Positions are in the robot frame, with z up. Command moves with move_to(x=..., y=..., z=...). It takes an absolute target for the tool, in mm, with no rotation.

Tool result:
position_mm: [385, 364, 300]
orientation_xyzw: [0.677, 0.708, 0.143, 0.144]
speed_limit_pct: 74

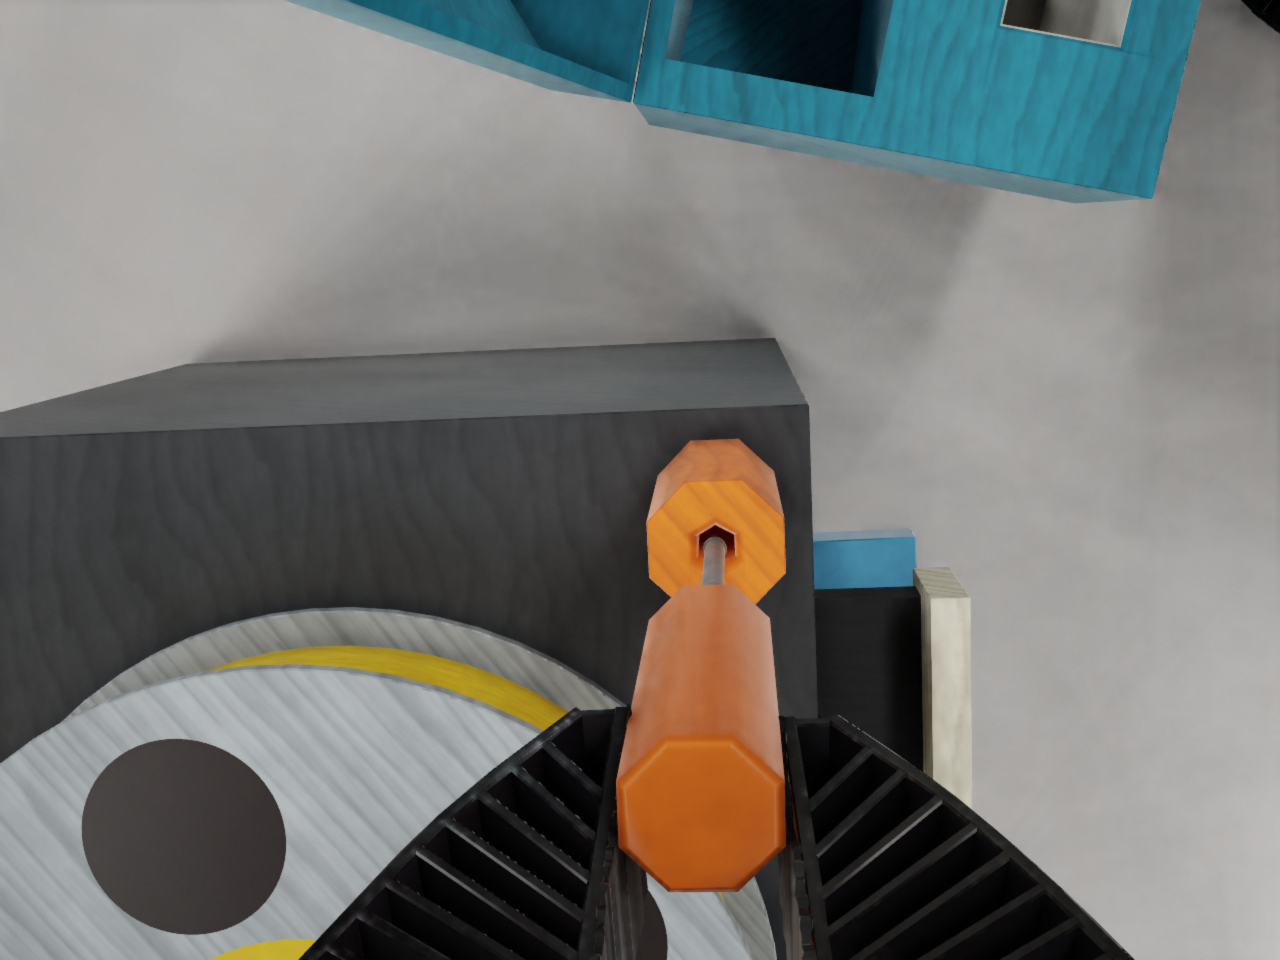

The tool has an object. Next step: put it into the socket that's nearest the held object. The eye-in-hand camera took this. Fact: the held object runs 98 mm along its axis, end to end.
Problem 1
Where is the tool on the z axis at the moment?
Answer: 300
